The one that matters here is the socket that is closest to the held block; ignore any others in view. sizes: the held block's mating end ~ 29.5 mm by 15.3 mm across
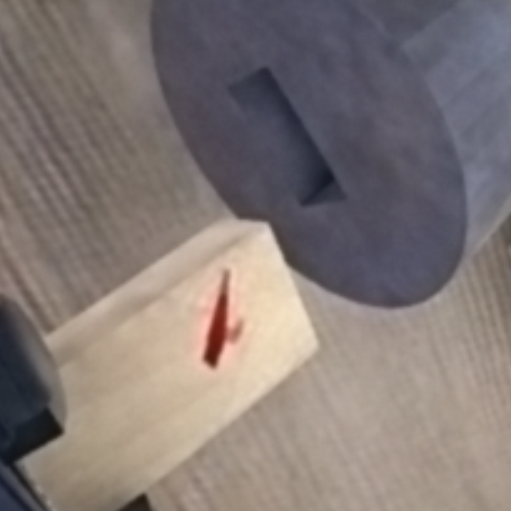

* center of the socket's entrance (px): [285, 140]
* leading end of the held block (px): [272, 281]
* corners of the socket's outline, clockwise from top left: [226, 87], [266, 65], [348, 199], [301, 207]
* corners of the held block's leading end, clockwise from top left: [222, 215], [269, 219], [322, 347], [275, 334]
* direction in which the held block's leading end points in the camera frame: [0.77, -0.51, 0.38]

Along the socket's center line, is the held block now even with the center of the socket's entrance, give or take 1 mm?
no
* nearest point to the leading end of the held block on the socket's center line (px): [205, 201]
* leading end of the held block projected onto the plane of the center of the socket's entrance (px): [349, 215]

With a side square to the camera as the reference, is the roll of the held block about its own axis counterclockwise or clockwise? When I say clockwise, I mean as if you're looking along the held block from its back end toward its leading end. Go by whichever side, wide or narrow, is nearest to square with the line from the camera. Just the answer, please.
clockwise

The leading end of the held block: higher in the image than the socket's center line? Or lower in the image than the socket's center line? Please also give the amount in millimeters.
lower, 20.9 mm

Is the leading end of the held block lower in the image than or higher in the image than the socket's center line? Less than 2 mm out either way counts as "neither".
lower

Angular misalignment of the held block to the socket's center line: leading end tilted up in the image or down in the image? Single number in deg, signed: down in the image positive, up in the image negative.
2

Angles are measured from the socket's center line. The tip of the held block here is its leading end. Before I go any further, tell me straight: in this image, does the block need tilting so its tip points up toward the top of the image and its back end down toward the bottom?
Yes

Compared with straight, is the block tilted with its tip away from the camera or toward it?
It's tilted with its tip away from the camera.

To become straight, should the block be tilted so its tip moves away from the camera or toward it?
It should be tilted so its tip moves toward the camera.

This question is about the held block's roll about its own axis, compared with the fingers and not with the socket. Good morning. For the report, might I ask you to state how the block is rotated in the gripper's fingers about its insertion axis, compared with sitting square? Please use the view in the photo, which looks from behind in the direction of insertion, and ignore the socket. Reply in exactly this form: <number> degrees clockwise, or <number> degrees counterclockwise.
11 degrees clockwise

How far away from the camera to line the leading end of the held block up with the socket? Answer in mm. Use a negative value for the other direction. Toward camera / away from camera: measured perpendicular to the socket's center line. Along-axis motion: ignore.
1.3

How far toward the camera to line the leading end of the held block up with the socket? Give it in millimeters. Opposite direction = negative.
-1.3

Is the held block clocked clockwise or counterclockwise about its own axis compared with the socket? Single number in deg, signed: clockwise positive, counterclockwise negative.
10

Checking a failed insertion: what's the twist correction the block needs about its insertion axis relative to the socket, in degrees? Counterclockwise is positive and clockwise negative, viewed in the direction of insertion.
10°
